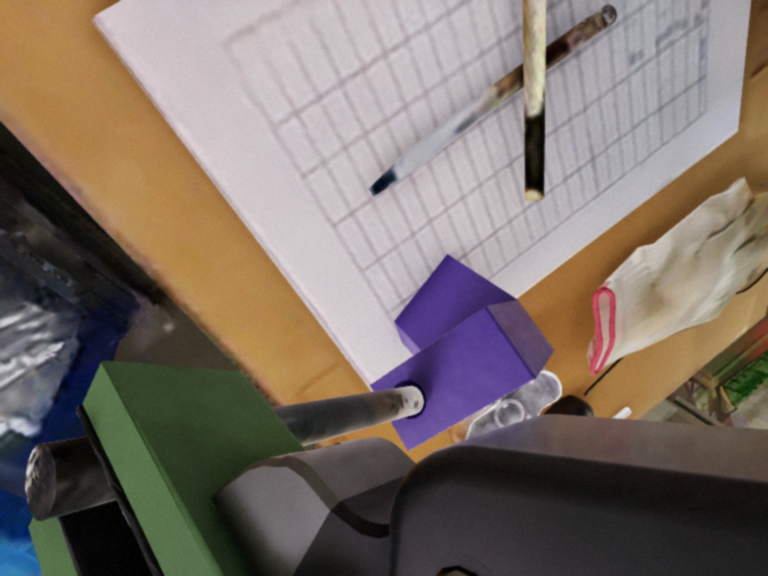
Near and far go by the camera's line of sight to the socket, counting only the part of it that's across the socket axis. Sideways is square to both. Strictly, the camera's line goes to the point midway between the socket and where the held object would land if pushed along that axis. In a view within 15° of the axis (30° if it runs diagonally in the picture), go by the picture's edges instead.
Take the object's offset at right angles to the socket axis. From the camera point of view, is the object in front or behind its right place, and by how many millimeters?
In front, 2.4 mm
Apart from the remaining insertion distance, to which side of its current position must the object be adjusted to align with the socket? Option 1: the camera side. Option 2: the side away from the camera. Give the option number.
2
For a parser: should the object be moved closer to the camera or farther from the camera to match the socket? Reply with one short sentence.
It should be moved farther from the camera.
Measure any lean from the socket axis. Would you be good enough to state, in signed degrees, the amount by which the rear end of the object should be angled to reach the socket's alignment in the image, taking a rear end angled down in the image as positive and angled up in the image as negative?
+8°
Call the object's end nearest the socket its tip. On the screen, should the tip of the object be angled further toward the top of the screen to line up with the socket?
Yes
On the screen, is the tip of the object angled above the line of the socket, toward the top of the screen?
No
